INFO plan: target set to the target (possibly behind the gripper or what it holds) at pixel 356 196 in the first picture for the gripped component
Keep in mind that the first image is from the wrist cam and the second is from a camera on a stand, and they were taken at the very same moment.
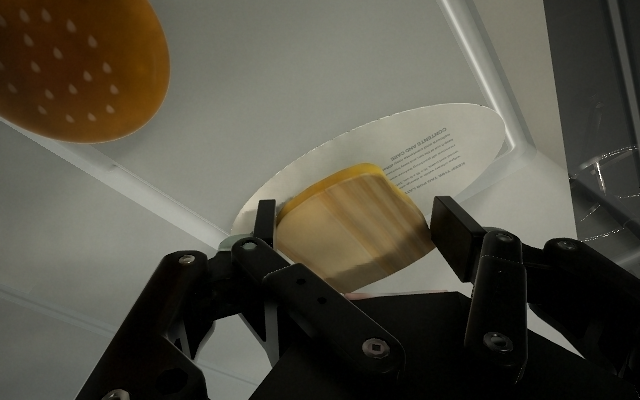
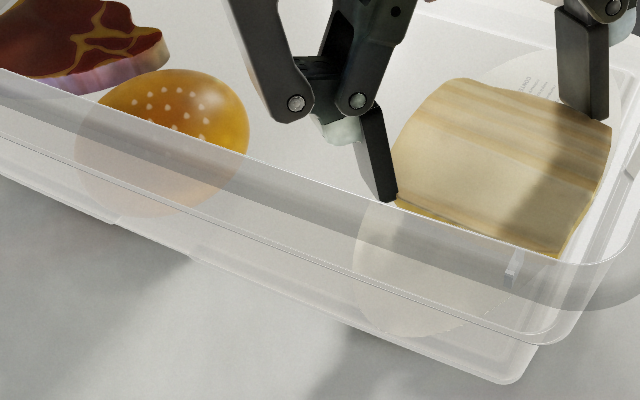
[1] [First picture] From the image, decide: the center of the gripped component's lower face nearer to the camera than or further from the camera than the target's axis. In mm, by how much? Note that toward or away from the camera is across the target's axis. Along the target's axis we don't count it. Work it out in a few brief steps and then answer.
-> The first picture: leading end at (352, 229), target at (356, 196)
The second picture: leading end at (494, 169), target at (492, 176)
Let g be the gap along the axis, d the offset away from the first picture's camera, and s the offset to the right in the first picture
s ≈ -5.5 mm
In the first picture it looks 14.4 mm out along the axis: 0.67 g + 0.74 d + 0.02 s = 14.4
In the second picture it looks 2.4 mm out along the axis: 0.6 g - 0.57 d + 0.57 s = 2.4
Solving: g = 15.0 mm, d = 6.1 mm
So: Further, 6.1 mm
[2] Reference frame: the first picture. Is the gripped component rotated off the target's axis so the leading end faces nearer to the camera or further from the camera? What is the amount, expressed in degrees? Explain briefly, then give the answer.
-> If it were straight, the gripped component would be seen about 47° from end-on
It's seen about 47° from end-on
Its tail end leans 47 - 47 = 0°
So: 0°
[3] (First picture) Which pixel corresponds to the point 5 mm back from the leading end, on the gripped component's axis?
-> (353, 236)
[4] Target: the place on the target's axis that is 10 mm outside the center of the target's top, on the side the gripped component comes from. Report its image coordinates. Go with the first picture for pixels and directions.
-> (360, 210)
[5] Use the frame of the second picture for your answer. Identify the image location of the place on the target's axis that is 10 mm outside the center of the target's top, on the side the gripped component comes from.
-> (493, 159)
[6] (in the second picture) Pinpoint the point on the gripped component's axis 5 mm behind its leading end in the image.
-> (494, 160)
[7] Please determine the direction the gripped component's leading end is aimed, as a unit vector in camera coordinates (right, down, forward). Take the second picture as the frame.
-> [0.13, 0.57, 0.81]
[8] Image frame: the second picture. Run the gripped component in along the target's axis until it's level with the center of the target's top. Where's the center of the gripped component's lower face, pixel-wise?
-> (492, 194)
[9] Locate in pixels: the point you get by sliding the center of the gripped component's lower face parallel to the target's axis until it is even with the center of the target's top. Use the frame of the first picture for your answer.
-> (347, 207)
